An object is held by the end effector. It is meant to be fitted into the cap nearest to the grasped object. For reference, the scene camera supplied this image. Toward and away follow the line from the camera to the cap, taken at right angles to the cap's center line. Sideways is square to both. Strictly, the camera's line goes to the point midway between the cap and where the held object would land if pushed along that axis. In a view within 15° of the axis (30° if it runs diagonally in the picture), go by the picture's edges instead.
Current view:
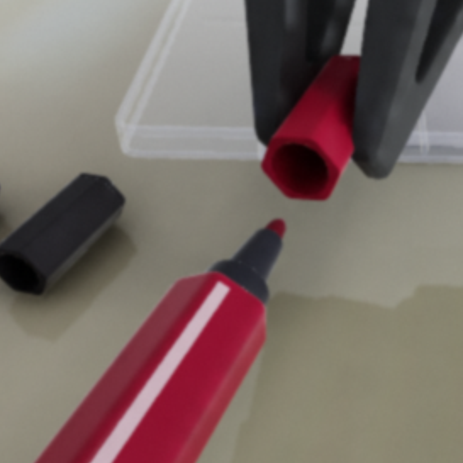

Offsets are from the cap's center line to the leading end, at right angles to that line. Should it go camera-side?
No.
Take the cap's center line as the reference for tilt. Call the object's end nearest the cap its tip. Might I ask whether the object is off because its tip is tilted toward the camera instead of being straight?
No
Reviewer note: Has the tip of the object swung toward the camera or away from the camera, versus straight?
The tip has swung 3° away from the camera.
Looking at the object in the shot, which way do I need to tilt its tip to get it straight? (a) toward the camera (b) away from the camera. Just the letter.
a
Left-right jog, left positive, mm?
1 mm
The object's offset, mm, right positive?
1 mm
